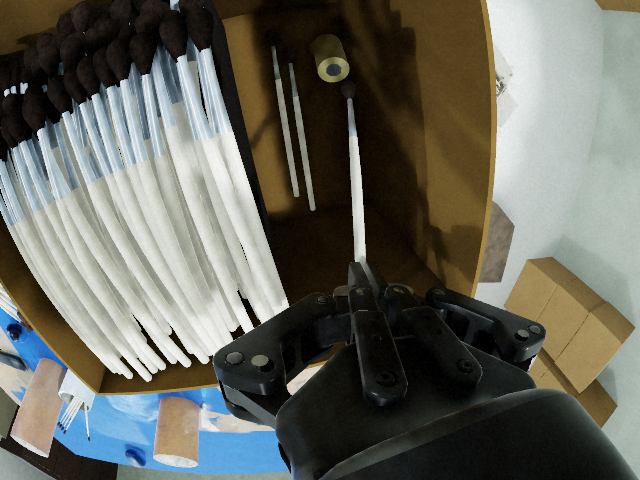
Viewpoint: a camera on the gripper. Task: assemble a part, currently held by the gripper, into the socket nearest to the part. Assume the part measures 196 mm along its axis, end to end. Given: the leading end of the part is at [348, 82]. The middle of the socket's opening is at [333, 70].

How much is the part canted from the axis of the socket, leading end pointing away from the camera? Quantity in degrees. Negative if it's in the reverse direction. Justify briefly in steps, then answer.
If it were straight, the part would be seen about 37° from end-on
It's seen about 45° from end-on
Its back end leans 45 - 37 = 8° farther from the camera, so its leading end points closer to the camera
Answer: -8
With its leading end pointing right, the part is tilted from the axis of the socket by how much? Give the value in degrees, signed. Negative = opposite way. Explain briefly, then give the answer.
Leading end at [348, 82]
50 mm back along its center line: [352, 129]
If it were straight, that would be at [359, 122]
The difference has a component of 8.7 px left
At about 1.36 px/mm, that's 8.7 / 1.36 = 6.4 mm
Its back end leans asin(6.4 / 50) = 7° that way, so its leading end points right
Answer: 7
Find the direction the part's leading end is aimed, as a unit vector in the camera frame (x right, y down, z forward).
[-0.01, -0.97, 0.22]
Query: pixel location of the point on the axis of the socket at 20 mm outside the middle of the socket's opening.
[336, 82]
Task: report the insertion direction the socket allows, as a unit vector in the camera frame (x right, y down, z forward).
[-0.10, -0.92, 0.38]
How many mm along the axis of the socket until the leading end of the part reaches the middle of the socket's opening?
23.8 mm
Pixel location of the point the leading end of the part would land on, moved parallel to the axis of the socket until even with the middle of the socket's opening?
[343, 68]
